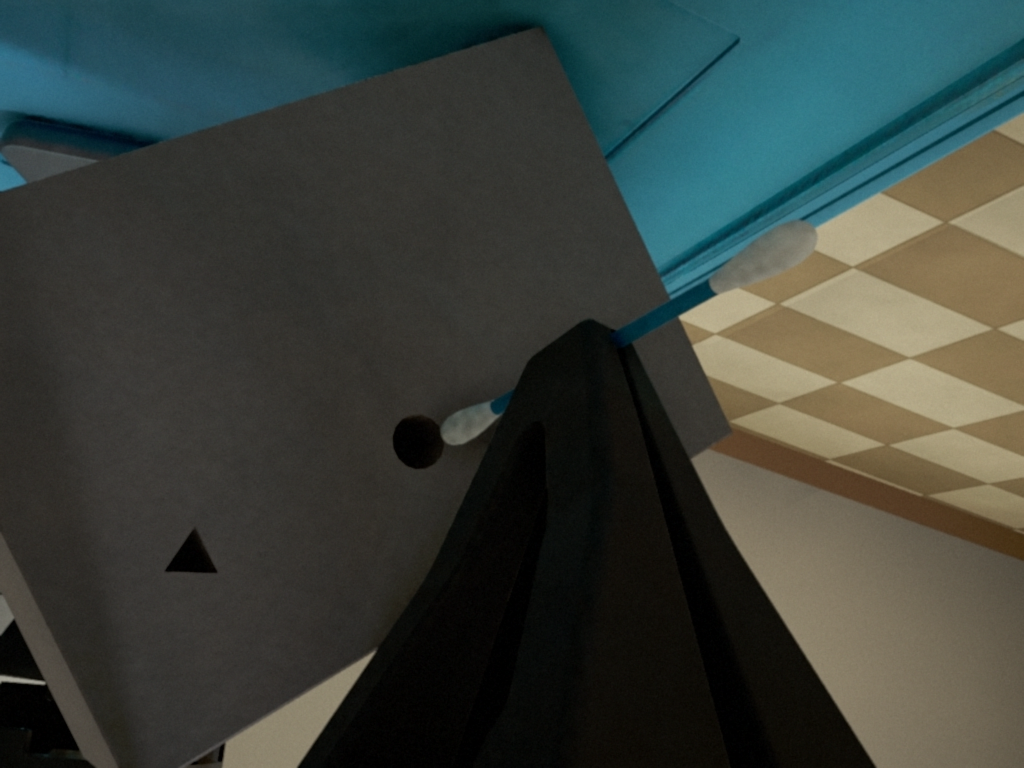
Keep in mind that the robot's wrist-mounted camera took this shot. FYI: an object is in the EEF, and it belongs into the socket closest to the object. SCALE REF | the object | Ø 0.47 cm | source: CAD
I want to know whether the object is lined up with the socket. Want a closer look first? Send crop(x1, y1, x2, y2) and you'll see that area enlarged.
crop(340, 350, 510, 520)
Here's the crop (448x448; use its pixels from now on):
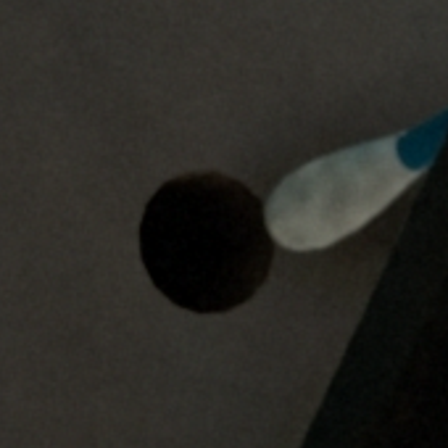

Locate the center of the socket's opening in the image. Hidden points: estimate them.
(207,241)

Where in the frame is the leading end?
(282,224)

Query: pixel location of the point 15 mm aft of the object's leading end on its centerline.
(418,148)

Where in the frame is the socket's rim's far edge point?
(270,220)

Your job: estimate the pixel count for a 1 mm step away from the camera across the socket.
14.6

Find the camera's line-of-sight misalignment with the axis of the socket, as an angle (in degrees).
24°

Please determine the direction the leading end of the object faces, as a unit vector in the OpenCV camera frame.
[-0.55, 0.32, 0.77]

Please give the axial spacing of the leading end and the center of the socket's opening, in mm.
10.5 mm

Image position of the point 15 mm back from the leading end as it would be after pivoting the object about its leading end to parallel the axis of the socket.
(394,186)

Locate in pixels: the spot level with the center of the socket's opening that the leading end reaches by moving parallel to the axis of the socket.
(213,247)

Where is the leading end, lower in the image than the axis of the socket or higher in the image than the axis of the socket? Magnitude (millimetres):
Lower, 0.5 mm

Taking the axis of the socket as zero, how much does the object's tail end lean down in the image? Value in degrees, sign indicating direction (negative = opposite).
-6

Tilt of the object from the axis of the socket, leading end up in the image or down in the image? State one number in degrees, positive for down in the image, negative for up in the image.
+6

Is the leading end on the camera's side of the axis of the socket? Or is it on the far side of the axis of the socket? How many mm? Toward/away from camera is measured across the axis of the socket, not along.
Far side, 0.3 mm

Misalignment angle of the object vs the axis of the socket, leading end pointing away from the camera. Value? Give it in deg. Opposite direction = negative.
-9
